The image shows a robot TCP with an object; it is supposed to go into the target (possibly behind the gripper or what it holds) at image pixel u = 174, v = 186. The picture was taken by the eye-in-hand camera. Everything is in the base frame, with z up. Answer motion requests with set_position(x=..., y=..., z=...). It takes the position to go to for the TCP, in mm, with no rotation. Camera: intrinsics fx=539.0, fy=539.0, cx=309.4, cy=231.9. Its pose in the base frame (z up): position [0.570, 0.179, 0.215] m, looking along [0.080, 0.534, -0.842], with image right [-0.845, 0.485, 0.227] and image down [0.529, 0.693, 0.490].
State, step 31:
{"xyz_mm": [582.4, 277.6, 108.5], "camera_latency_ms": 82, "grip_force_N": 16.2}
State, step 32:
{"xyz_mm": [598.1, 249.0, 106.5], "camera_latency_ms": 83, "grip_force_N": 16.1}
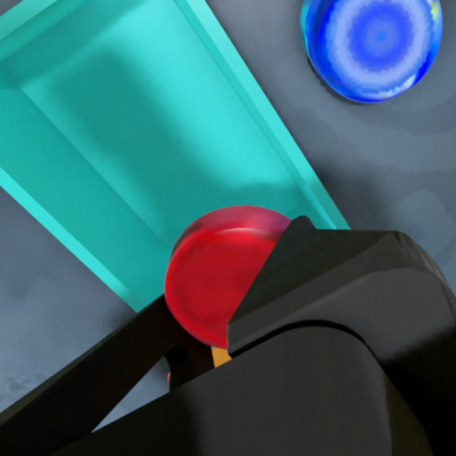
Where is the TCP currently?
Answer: [598.1, 249.0, 106.5]

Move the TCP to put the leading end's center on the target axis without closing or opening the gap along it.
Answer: set_position(x=605.7, y=232.3, z=106.5)

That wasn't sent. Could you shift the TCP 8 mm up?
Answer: set_position(x=598.1, y=249.0, z=114.5)
